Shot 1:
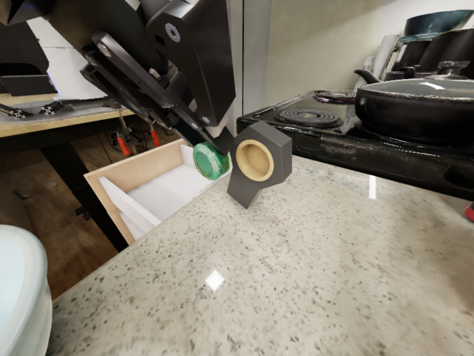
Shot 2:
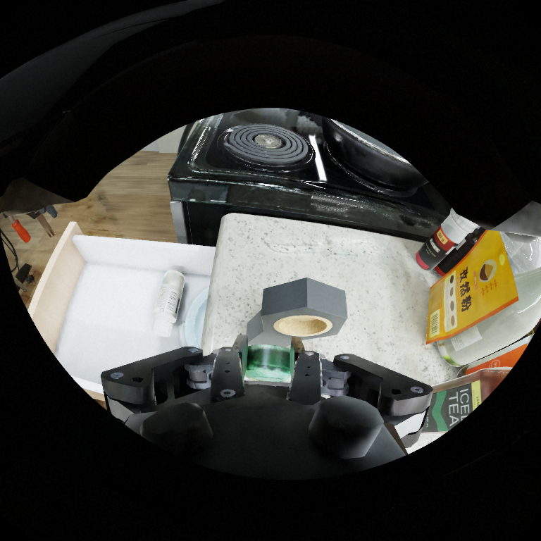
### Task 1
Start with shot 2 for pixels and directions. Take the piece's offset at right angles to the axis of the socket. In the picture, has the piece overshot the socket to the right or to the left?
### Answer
It has overshot to the left.
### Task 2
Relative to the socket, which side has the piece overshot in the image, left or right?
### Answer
Left
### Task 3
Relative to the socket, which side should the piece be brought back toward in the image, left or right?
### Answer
Right
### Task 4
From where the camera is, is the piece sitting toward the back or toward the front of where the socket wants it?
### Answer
front
